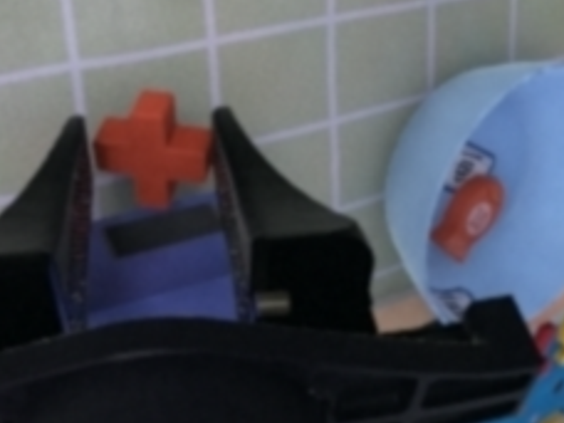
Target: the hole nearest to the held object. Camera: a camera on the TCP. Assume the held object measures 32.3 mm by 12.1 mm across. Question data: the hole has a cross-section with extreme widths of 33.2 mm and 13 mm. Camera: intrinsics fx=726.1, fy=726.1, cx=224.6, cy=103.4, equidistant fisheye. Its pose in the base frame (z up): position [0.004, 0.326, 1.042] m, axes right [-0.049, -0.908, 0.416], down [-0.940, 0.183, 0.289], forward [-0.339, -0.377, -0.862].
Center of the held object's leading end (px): (158, 195)
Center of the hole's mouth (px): (164, 229)
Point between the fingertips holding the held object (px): (150, 145)
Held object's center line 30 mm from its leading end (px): (152, 111)
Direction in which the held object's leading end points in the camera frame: [0.00, 0.82, 0.58]
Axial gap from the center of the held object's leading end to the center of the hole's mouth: 7.4 mm
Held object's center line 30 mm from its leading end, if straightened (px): (159, 110)
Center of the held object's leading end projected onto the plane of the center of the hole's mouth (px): (158, 213)
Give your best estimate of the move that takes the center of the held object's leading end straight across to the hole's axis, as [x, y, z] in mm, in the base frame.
[-1.9, 0.5, 6.7]
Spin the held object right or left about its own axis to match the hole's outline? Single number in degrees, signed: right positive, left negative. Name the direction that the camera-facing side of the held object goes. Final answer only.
35
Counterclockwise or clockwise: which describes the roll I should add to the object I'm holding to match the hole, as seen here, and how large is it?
Counterclockwise, 35°.
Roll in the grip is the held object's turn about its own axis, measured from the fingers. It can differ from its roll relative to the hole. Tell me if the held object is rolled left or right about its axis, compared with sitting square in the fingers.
Left
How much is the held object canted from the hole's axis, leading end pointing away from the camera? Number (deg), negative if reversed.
1
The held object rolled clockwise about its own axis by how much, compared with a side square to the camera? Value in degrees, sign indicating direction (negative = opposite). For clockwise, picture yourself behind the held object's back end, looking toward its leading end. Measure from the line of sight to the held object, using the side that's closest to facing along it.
18
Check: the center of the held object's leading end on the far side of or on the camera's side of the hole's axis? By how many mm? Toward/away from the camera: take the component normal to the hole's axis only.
Far side, 6.7 mm
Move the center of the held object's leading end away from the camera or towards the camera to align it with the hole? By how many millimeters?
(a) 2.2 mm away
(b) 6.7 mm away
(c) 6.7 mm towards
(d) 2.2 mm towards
c
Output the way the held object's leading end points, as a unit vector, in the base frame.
[-0.96, -0.07, -0.26]
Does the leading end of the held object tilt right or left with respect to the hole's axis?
Right
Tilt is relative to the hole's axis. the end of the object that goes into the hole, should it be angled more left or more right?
left
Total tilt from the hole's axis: 4°
